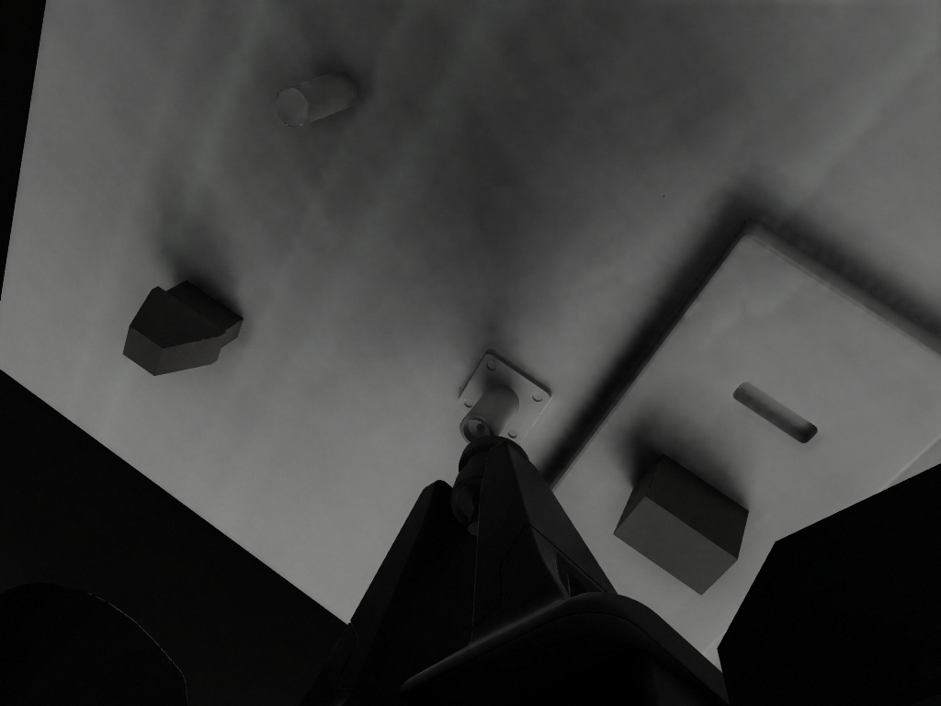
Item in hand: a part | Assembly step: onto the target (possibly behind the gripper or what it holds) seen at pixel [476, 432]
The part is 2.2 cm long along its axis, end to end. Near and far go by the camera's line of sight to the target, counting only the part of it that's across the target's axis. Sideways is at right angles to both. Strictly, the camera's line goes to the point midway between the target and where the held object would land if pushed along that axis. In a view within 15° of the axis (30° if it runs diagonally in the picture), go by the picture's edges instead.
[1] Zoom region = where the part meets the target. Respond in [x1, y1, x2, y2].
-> [420, 390, 610, 580]
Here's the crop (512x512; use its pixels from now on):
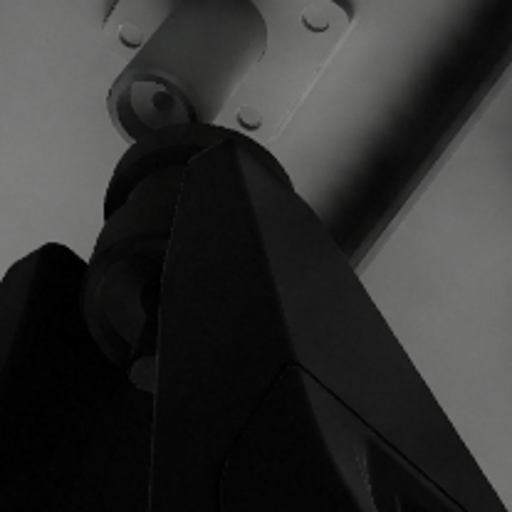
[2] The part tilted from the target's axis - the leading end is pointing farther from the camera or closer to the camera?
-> farther
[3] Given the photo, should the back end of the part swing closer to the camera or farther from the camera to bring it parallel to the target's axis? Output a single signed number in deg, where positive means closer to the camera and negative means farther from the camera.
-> -8
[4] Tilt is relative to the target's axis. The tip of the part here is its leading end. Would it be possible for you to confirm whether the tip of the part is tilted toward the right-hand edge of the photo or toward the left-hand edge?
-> It is tilted toward the left-hand edge.
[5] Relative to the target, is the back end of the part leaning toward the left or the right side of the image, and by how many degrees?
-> Toward the right side, 10 degrees
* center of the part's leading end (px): [204, 201]
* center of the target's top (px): [152, 115]
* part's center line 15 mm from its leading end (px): [170, 314]
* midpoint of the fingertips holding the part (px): [167, 242]
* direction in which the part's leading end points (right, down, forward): [0.19, -0.43, 0.88]
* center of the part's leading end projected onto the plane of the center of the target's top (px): [229, 165]
